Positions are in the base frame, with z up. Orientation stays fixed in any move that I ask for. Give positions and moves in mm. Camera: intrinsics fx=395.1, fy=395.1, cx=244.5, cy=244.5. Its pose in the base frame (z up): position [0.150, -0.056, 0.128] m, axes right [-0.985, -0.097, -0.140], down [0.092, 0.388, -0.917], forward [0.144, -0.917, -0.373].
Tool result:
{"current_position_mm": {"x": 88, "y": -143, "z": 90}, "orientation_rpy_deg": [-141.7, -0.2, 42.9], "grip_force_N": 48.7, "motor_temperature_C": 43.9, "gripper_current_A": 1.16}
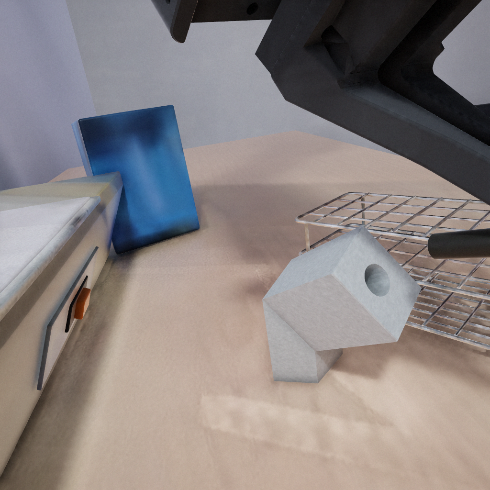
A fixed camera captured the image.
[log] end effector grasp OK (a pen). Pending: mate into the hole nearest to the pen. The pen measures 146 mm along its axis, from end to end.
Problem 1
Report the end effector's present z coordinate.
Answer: 90
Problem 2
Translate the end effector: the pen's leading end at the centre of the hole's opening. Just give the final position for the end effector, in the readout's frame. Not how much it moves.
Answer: {"x": 101, "y": -159, "z": 72}
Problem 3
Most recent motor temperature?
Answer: 43.9 C
